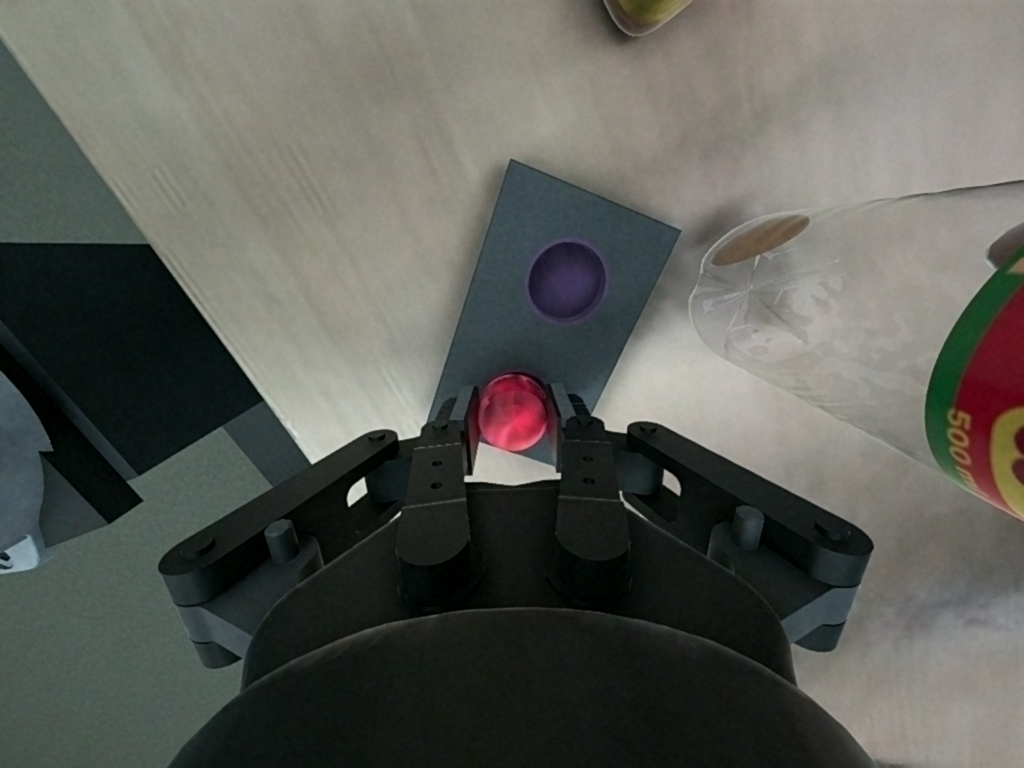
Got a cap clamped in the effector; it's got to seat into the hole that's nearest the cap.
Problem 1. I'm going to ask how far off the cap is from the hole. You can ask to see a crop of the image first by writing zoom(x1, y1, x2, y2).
zoom(460, 310, 620, 470)
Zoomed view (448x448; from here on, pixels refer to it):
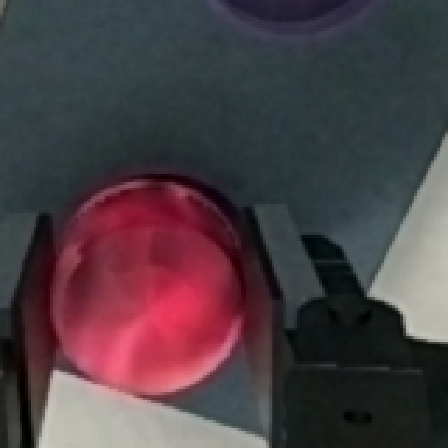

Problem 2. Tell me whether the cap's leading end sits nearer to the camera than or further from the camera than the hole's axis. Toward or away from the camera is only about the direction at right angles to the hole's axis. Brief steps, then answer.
Leading end at (148, 267), hole at (160, 265)
Gap along the axis ≈ 7.9 mm
Pushed straight in, it lands at (148, 248)
Its miss has a component of 16.4 px nearer to the camera
Scale that way ≈ 5.37 px/mm
Offset = 16.4 / 5.37 = 3.1 mm
So: nearer

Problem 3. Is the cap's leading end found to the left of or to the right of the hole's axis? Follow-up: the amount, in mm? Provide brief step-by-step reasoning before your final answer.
Leading end at (148, 267), hole at (160, 265)
Gap along the axis ≈ 7.9 mm
Pushed straight in, it lands at (148, 248)
Its miss has a component of 11.9 px to the left
Scale that way ≈ 5.84 px/mm
Offset = 11.9 / 5.84 = 2.0 mm
So: 2.0 mm left

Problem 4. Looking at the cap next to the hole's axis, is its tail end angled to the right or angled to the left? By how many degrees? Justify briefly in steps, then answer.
Leading end at (148, 267)
10 mm back along its center line: (148, 293)
If it were straight, that would be at (148, 293)
The difference has a component of 0.2 px to the right
At about 6.48 px/mm, that's 0.2 / 6.48 = 0.0 mm
Its tail end leans asin(0.0 / 10) = 0° that way
So: 0 deg

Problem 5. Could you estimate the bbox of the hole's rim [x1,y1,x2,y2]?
[65, 174, 256, 350]

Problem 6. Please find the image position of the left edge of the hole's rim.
(63, 265)

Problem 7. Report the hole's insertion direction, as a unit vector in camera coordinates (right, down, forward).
[0.01, -0.35, 0.94]

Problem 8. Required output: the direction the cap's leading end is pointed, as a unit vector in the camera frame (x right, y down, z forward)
[0.01, -0.35, 0.94]
